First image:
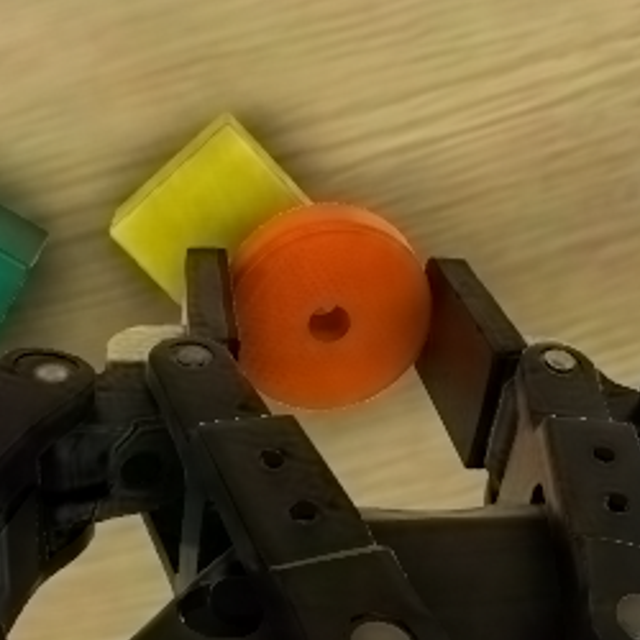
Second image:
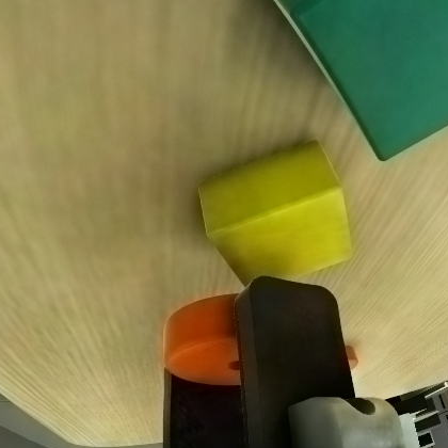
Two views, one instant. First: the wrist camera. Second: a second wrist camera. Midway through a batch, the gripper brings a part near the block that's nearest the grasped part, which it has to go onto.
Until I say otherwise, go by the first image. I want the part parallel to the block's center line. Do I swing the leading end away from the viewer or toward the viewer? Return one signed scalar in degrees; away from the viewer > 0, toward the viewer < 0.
8

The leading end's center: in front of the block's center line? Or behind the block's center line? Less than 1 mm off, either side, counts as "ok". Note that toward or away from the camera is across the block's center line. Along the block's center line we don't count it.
behind

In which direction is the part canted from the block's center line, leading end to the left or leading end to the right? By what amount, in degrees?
left, 1°

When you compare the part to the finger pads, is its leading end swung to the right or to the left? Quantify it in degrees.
0°

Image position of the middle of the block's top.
(221, 236)

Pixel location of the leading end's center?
(321, 296)

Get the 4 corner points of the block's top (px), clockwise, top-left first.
(105, 233), (228, 121), (336, 239), (214, 344)

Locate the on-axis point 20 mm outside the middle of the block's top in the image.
(223, 268)

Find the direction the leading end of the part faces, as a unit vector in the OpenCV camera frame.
[0.01, -0.37, 0.93]

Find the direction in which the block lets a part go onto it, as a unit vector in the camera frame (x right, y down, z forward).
[0.07, -0.25, 0.96]

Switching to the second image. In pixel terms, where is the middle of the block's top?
(289, 249)

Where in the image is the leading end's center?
(238, 326)

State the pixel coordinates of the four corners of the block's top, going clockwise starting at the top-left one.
(205, 236), (342, 186), (354, 258), (248, 295)

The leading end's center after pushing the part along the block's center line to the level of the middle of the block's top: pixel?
(230, 286)

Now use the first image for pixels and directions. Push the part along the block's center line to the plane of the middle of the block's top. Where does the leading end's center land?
(314, 276)
